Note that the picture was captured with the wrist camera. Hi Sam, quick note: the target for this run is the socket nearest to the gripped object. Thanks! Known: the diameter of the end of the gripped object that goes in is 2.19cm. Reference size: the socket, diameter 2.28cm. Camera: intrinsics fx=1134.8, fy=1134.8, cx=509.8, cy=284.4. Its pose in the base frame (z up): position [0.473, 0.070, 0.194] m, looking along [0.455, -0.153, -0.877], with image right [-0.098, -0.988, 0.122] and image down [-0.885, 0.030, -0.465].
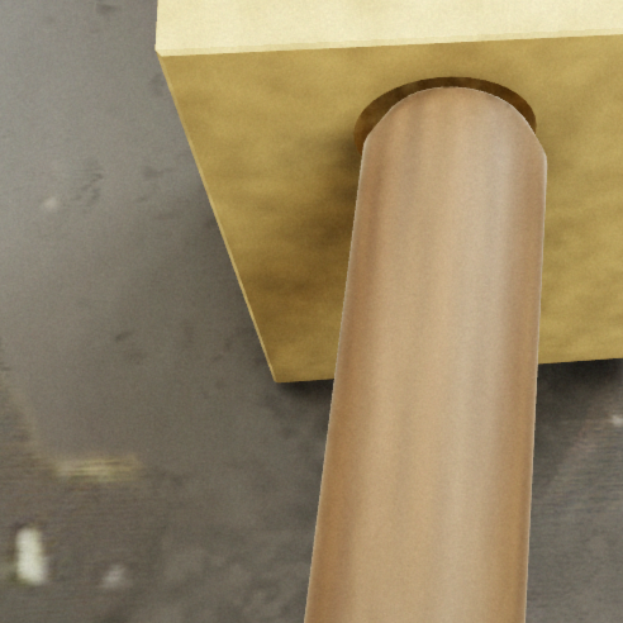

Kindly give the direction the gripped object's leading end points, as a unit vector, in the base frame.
[0.99, -0.15, -0.01]

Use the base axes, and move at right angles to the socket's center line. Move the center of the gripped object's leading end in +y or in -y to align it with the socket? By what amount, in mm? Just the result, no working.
+y, 1 mm

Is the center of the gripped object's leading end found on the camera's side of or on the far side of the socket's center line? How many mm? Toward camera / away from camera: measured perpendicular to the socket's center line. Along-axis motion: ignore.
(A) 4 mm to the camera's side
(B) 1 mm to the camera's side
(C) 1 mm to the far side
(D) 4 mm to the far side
A

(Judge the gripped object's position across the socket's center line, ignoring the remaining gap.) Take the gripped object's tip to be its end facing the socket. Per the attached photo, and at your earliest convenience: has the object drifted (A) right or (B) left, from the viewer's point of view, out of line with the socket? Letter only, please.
A

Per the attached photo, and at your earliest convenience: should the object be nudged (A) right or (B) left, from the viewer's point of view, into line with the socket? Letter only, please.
B

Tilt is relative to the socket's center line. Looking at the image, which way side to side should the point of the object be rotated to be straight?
Left

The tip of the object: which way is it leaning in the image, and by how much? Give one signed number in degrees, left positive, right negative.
-8°

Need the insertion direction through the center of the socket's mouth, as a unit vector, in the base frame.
[1.00, 0.00, 0.00]

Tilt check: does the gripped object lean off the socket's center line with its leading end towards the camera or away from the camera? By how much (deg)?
Away, 1 degree
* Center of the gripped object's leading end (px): (458, 128)
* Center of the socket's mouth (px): (445, 133)
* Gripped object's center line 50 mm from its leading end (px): (422, 533)
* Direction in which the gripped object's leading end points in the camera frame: [0.05, -0.88, 0.48]
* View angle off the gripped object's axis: 54 degrees
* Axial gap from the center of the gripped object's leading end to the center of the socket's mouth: 2 mm
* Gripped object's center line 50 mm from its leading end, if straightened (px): (496, 534)
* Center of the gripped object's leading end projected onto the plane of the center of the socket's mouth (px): (456, 114)
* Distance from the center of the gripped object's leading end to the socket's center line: 4 mm
